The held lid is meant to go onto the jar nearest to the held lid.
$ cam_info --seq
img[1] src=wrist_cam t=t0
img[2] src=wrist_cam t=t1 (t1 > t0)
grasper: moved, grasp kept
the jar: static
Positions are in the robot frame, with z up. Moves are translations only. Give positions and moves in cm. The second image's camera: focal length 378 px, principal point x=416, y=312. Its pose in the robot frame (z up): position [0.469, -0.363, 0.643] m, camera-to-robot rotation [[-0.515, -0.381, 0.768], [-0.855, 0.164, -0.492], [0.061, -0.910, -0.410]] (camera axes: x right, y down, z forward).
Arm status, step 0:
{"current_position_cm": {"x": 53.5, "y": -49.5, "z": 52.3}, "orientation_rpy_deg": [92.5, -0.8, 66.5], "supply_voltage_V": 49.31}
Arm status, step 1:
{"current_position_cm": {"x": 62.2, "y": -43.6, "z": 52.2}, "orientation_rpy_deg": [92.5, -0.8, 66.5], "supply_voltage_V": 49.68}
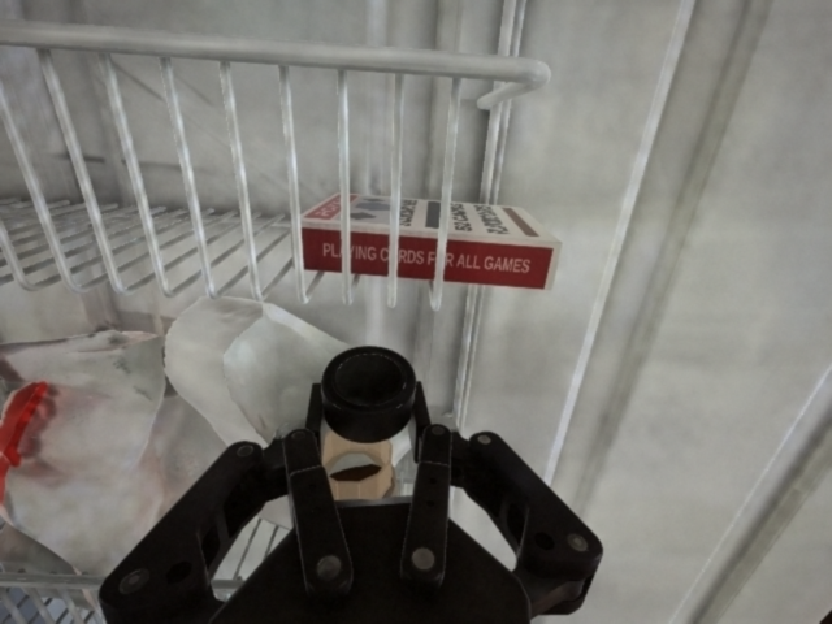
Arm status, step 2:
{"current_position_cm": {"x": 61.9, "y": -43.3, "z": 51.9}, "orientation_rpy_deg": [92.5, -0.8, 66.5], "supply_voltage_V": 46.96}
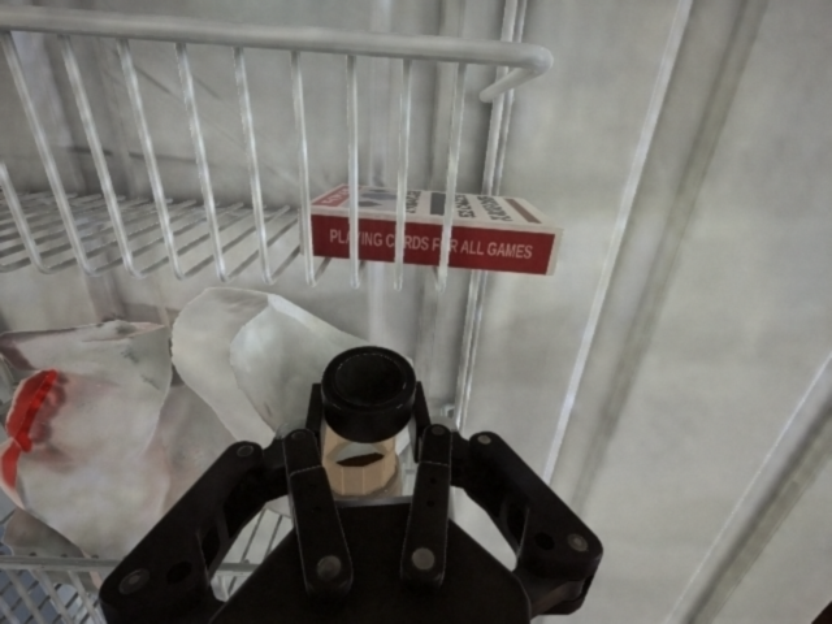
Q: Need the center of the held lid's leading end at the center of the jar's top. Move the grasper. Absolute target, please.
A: {"x": 61.2, "y": -42.4, "z": 50.7}

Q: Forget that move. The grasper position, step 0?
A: {"x": 53.5, "y": -49.5, "z": 52.3}

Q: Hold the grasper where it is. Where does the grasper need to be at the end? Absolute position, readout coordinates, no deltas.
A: {"x": 61.9, "y": -43.3, "z": 51.9}

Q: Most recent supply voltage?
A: 46.96 V
